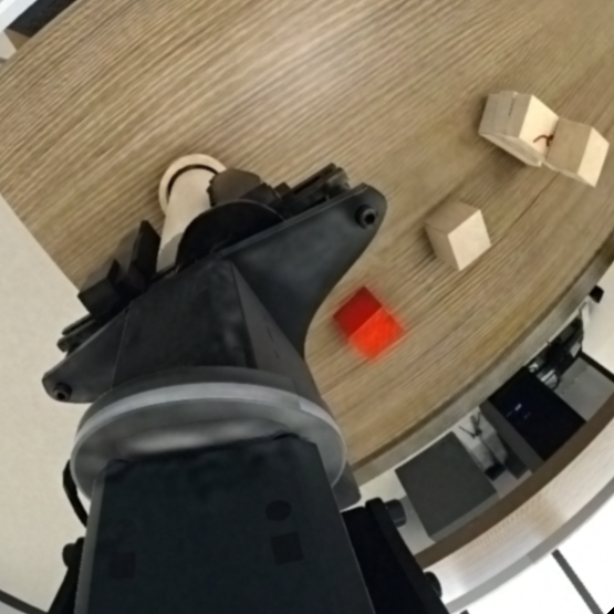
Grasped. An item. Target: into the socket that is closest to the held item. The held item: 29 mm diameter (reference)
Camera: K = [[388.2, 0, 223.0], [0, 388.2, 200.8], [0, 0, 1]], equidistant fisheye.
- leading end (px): [198, 195]
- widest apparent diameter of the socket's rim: 61 px
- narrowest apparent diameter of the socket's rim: 60 px
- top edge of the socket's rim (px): [196, 164]
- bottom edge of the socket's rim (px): [197, 224]
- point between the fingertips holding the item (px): [192, 221]
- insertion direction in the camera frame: [-0.06, -0.21, 0.97]

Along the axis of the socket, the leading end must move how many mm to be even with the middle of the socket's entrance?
Unclear from nearly end-on: roughly 0 to 17 mm. A look from the side would help.
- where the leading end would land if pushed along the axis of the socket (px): [198, 195]
